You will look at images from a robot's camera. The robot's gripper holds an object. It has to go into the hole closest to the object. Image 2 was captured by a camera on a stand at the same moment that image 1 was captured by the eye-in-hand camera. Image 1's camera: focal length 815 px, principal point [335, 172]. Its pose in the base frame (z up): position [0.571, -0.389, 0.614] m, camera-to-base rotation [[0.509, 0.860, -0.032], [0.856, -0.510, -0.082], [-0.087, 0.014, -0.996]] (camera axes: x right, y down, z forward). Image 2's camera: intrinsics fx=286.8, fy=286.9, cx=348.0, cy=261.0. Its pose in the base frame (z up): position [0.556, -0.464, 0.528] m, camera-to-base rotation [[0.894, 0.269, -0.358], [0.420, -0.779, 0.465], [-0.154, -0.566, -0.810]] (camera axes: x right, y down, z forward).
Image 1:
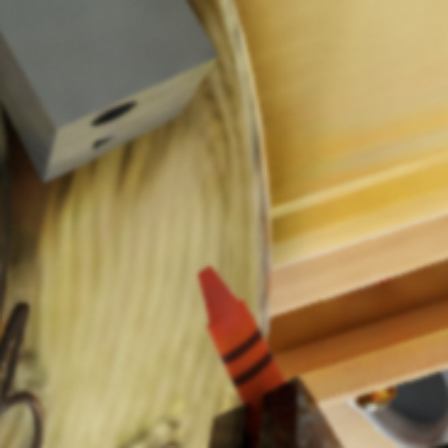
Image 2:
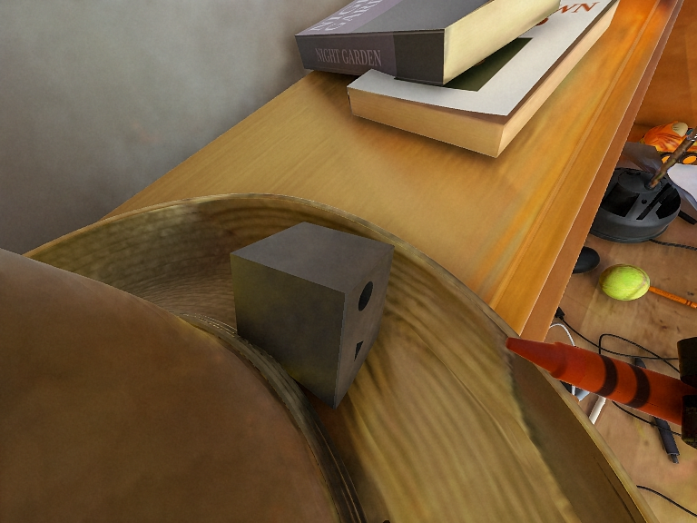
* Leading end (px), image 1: [203, 267]
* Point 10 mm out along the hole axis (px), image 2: [401, 308]
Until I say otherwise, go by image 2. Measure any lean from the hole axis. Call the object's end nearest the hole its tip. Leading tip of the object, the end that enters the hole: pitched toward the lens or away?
Away
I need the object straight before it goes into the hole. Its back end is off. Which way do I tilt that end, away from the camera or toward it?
Away from the camera.
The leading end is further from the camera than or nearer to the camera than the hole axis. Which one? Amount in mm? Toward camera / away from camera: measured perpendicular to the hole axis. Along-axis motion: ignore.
1 mm nearer
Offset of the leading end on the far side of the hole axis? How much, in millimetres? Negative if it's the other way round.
-1
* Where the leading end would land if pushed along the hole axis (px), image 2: [365, 294]
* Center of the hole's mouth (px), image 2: [365, 296]
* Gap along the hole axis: 35 mm
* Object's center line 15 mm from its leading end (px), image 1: [237, 338]
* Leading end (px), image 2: [505, 341]
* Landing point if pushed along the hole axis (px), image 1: [113, 113]
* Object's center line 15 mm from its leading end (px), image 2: [587, 369]
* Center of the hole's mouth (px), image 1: [114, 113]
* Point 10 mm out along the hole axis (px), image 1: [140, 157]
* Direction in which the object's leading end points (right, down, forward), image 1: [-0.46, -0.88, 0.11]
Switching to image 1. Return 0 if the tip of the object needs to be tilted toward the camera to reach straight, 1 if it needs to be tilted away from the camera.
0
